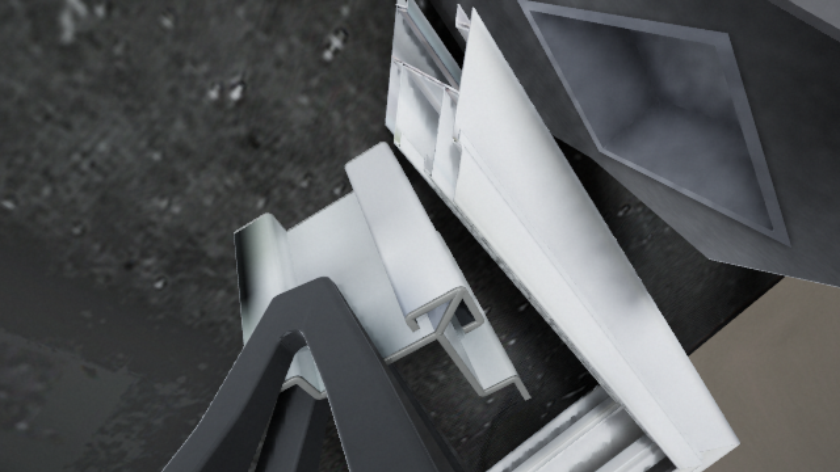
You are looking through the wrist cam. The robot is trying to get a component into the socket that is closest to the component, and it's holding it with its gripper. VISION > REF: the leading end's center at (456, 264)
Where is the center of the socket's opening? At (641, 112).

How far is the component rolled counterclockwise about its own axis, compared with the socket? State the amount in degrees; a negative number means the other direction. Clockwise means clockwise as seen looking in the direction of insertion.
-7

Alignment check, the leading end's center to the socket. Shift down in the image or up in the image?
down

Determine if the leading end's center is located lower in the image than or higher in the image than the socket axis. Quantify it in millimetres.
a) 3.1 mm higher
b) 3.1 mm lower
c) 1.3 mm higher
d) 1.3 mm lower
c

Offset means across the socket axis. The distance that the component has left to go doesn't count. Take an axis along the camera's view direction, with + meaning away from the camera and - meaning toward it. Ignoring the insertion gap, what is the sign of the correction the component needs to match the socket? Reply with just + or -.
+

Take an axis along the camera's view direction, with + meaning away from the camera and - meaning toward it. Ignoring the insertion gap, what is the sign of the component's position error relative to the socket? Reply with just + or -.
-
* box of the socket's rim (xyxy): [528, 9, 774, 232]
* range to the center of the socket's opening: 15.1 cm
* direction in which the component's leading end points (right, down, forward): [0.86, -0.49, -0.17]
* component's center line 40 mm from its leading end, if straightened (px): (340, 364)
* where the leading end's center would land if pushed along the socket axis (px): (641, 104)
